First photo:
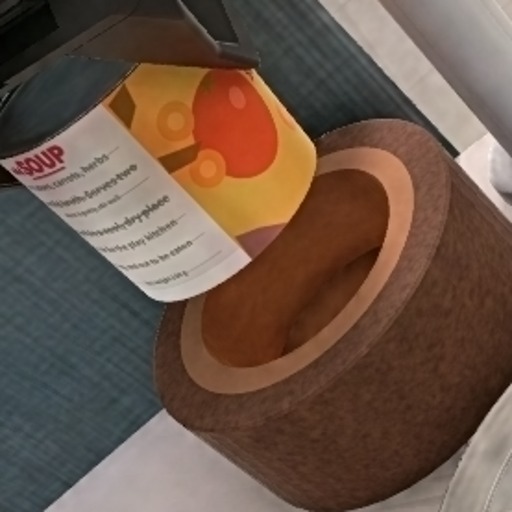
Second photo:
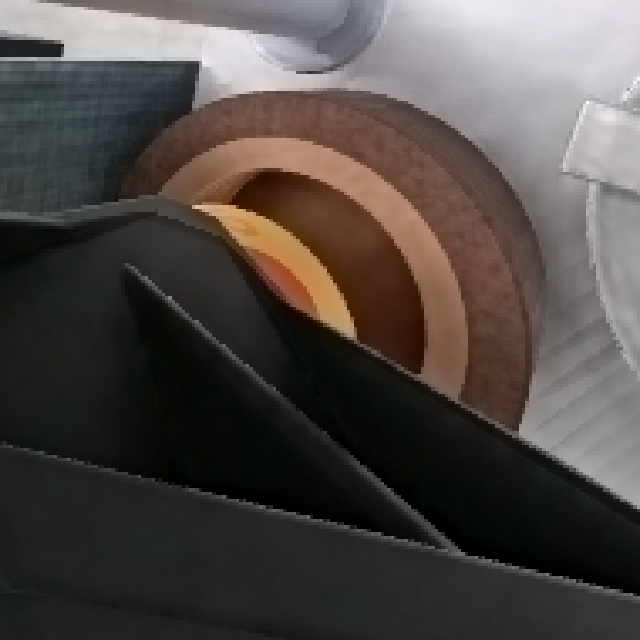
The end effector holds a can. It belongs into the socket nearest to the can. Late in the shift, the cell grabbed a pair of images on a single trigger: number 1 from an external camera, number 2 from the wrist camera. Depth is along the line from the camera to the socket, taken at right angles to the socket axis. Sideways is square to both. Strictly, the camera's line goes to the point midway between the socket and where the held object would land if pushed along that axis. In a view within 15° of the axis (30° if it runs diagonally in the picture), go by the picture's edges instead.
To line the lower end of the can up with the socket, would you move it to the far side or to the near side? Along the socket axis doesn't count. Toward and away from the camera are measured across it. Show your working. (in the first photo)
The first photo: leading end at x=226, y=213, socket at x=291, y=264
The second photo: leading end at x=220, y=344, socket at x=275, y=307
Let g be the gap along the axis, d the offset away from the first photo's camera, and s the offset downward in the first photo
s ≈ 1.8 mm
In the first photo it looks 21.6 mm out along the axis: 0.86 g + 0.52 d = 21.6
In the second photo it looks -0.2 mm across the axis (down is positive): -0.61 d + 0.79 s = -0.2
Solving: g = 23.5 mm, d = 2.7 mm
Answer: Near side

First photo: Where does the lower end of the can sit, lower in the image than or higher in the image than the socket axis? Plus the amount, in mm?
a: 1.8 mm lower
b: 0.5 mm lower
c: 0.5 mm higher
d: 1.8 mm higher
a

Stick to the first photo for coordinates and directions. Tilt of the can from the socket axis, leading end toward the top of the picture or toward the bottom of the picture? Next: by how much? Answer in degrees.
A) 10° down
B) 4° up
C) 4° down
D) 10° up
C

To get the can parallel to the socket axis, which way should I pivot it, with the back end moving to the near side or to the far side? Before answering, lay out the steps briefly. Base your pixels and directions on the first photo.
Leading end at x=226, y=213
50 mm back along its center line: x=97, y=77
If it were straight, that would be at x=88, y=88
The difference has a component of 2.2 px to the far side
At about 1.36 px/mm, that's 2.2 / 1.36 = 1.6 mm
Its back end leans asin(1.6 / 50) = 2° that way, so its leading end points to the near side
Answer: Near side

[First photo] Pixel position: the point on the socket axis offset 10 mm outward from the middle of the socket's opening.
x=268, y=242

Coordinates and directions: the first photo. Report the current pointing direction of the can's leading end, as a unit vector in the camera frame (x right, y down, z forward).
[0.57, 0.65, 0.50]

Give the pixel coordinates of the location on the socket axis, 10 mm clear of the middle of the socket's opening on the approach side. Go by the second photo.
x=258, y=319

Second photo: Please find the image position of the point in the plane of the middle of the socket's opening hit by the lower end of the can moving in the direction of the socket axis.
x=265, y=313

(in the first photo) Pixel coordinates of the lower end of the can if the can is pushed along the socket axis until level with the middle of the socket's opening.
x=283, y=265

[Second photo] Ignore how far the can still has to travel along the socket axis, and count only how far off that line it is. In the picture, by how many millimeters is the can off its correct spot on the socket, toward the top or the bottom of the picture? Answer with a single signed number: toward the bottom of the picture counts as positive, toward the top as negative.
+1.9 mm

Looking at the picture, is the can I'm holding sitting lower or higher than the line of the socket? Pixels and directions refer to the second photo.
lower
